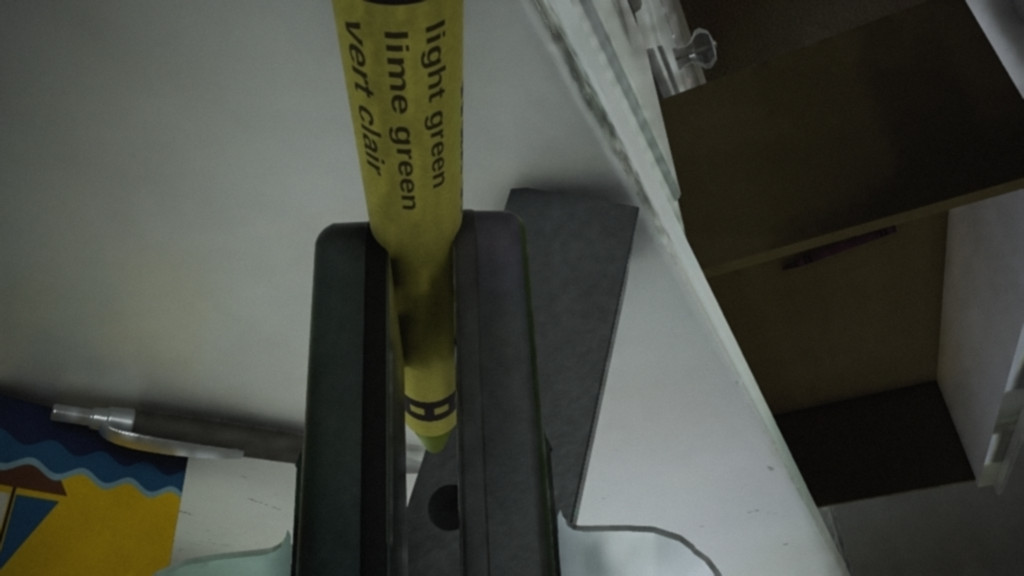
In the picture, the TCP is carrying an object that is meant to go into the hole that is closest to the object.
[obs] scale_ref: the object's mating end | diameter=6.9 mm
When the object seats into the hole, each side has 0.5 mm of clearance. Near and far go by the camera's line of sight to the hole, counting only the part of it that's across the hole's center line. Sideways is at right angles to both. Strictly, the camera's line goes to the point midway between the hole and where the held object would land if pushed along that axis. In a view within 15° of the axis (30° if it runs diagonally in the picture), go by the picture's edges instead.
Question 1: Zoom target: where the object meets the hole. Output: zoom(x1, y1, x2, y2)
zoom(280, 290, 550, 560)
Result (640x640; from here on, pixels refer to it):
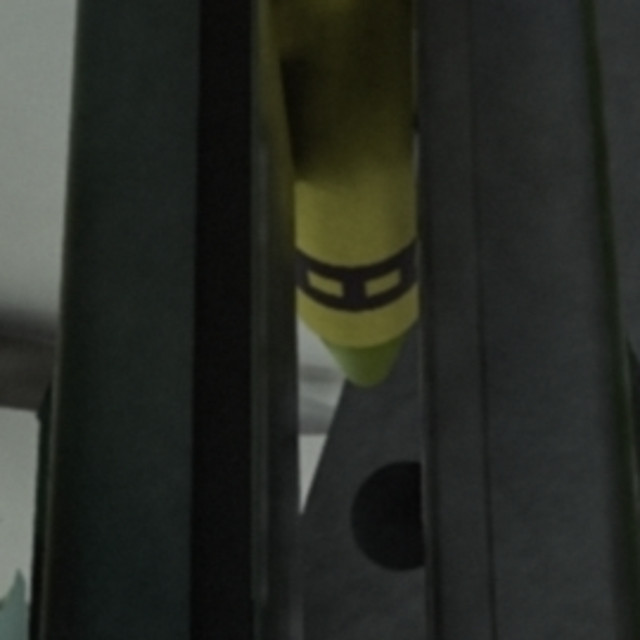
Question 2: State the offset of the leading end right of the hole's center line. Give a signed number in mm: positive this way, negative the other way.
2
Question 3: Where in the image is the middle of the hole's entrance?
(404, 515)
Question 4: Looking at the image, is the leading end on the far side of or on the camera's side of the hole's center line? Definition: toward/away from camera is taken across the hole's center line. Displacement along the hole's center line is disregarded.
far side
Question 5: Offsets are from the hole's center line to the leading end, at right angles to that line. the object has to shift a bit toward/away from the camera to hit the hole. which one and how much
toward, 3 mm
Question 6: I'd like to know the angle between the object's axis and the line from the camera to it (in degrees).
20
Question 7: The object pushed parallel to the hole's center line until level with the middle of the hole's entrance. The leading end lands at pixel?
(407, 466)
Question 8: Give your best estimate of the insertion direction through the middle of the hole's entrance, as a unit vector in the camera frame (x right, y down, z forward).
[0.05, 0.51, 0.86]
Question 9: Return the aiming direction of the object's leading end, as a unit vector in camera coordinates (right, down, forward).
[-0.06, 0.53, 0.85]
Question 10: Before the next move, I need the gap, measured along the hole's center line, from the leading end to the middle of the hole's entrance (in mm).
22
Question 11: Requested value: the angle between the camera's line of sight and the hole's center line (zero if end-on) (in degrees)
16
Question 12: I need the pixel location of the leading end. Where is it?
(367, 365)
